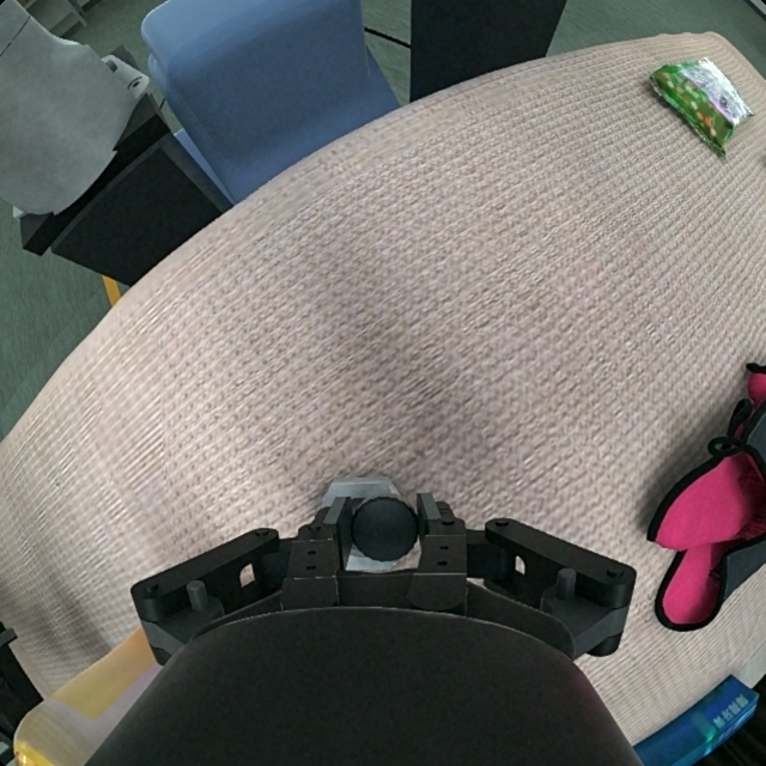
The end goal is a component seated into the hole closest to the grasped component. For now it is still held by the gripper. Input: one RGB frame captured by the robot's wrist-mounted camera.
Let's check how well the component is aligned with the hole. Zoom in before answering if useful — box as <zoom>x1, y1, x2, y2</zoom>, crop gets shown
<zoom>270, 390, 470, 590</zoom>
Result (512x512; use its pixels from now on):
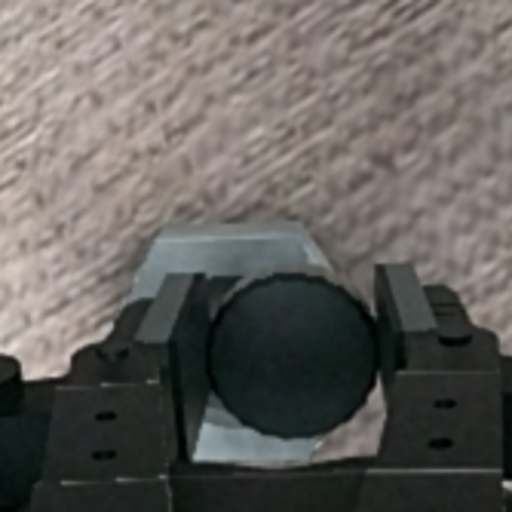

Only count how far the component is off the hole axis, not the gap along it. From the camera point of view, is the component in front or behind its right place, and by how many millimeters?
In front, 11.3 mm

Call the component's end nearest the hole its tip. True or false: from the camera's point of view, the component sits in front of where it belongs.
True

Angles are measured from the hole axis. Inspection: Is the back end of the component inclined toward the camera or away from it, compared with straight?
The back end is inclined 7° toward the camera.

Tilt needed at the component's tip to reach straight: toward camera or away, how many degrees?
Toward, 7°

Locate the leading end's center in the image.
(294, 342)

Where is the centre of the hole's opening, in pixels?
(233, 354)

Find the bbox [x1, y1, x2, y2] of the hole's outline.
[151, 275, 317, 428]

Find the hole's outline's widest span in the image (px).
167 px

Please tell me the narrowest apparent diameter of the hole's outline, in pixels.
152 px

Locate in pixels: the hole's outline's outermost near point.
(250, 277)

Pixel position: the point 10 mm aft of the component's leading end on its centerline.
(293, 353)

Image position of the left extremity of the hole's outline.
(152, 335)

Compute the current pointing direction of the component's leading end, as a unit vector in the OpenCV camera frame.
[0.03, 0.17, 0.99]

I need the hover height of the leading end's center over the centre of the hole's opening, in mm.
16.8 mm

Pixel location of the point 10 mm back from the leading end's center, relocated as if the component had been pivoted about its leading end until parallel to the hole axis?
(292, 359)

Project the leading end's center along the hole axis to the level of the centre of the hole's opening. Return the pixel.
(297, 316)
